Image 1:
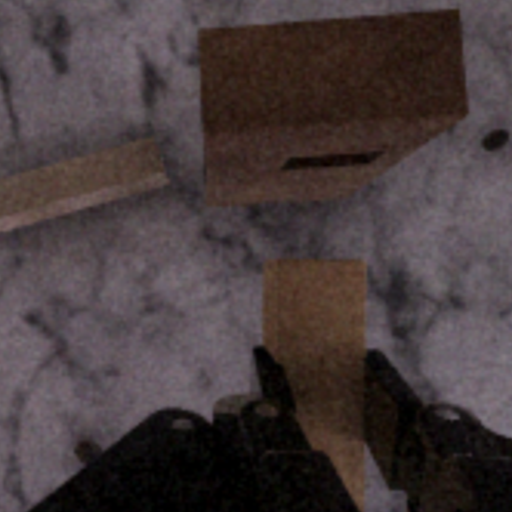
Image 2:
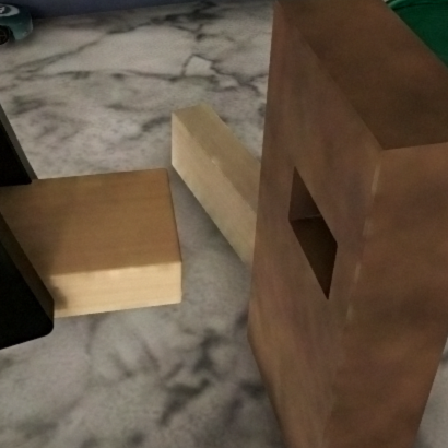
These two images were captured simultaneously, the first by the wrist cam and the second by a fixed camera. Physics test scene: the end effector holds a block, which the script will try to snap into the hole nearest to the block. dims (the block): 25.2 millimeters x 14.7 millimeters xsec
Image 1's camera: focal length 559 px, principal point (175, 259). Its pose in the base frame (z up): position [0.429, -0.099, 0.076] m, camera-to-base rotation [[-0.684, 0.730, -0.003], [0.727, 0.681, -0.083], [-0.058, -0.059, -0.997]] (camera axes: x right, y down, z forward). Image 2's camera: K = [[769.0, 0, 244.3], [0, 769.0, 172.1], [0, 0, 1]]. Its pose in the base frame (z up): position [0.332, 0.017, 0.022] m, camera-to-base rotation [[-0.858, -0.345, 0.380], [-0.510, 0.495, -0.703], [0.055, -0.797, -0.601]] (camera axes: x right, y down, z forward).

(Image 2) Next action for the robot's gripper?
Swing the block's rear end 2° toward the bottom of the picture and 4° toward the viewer, pivoting on its leading end. Twist it 11° anticlockwise, as seen from its rear end. Move the block 3.5 mm toward the bottom of the picture and 5.7 mm toward the viewer. Then slide it straight in.
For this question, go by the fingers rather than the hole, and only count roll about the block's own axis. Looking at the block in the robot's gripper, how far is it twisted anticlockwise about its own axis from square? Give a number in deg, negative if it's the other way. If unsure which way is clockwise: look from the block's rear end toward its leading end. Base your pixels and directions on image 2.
-10
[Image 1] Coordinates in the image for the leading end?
(313, 260)
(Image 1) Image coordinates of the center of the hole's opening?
(330, 161)
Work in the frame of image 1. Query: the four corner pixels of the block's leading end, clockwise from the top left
(262, 260), (278, 258), (366, 260), (344, 262)
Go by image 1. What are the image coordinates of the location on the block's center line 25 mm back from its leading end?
(312, 348)
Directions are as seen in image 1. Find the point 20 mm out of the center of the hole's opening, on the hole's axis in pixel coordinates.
(335, 230)
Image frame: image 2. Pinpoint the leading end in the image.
(174, 233)
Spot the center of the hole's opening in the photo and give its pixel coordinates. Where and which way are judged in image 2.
(310, 230)
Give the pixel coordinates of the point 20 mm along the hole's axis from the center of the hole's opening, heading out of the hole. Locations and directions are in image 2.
(219, 244)
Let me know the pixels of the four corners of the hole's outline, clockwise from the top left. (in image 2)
(294, 164), (337, 244), (327, 301), (288, 219)
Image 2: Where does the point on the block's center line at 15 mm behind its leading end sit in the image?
(102, 241)
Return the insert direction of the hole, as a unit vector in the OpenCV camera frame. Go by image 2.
[0.96, -0.12, 0.25]
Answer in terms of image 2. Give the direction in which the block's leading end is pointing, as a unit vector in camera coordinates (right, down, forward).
[0.98, -0.09, 0.18]
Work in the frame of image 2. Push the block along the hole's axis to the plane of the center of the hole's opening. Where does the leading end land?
(300, 216)
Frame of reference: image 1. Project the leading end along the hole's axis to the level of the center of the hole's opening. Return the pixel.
(306, 164)
